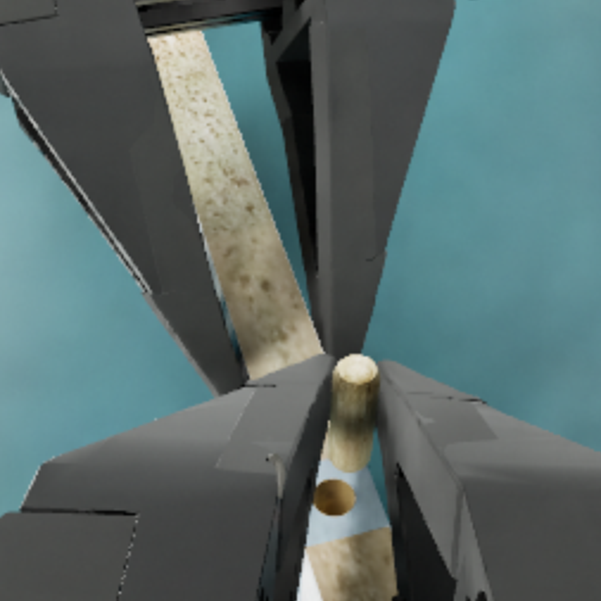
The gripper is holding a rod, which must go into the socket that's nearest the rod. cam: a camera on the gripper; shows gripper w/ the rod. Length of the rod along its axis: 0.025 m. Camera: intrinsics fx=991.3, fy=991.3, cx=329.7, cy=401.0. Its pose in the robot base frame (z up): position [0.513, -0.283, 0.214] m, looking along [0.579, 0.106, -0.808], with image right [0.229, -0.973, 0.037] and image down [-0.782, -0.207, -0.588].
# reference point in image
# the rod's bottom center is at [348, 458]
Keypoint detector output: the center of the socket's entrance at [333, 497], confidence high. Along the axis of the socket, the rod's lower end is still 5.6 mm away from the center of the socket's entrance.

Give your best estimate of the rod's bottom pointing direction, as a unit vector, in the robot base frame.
[-0.07, -0.01, -1.00]

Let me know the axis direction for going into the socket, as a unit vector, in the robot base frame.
[0.00, 0.00, -1.00]

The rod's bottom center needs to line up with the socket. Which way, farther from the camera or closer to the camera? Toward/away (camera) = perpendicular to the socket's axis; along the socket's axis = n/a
Closer

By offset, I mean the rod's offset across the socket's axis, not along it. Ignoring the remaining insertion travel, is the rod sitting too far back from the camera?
Yes.

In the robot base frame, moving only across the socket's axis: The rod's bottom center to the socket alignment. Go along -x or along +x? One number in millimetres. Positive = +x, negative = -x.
-5.4

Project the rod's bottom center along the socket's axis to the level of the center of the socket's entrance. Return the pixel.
[347, 474]

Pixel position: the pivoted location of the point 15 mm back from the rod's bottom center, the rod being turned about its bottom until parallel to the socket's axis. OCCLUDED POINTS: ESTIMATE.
[353, 411]

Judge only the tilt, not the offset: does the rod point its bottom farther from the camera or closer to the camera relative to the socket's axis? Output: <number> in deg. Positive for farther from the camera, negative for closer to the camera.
-3.9

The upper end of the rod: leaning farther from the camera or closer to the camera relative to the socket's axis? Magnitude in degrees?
3.9° farther

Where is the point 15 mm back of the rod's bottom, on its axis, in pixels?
[353, 406]

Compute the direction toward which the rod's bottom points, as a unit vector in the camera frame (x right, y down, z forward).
[-0.04, 0.64, 0.77]

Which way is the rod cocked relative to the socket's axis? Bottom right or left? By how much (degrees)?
0.1° left

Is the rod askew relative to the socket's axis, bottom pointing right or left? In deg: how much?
0.1° left

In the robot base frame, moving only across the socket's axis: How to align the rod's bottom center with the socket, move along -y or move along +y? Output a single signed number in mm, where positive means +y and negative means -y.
+1.3

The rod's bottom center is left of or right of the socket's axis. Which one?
Right

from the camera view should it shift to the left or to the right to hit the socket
to the left
